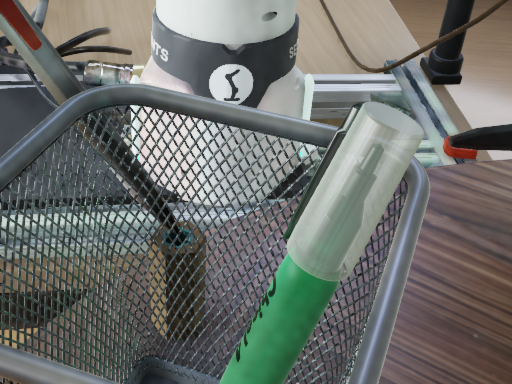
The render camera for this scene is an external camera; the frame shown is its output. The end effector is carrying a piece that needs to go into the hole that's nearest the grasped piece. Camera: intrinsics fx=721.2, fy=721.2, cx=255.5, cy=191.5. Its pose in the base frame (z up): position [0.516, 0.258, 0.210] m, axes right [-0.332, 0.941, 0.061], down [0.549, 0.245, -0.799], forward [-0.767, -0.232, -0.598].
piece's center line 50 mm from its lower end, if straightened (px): (177,110)
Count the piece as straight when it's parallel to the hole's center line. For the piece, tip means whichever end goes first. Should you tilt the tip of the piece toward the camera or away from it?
toward
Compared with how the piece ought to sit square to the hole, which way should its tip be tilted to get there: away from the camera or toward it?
Toward it
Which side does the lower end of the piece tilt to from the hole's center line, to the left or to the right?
right
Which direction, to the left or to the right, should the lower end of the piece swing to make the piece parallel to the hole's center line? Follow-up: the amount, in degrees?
left, 29°
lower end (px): (178,234)
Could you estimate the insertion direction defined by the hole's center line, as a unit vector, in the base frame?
[0.00, 0.00, -1.00]
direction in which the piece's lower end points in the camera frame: [0.42, 0.67, 0.61]
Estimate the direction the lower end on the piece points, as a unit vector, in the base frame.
[-0.24, 0.42, -0.87]
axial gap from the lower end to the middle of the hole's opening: 1.7 mm
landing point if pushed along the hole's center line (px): (178,237)
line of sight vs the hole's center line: 49°
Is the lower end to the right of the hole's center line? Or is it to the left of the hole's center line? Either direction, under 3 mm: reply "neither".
neither
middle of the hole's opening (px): (177,237)
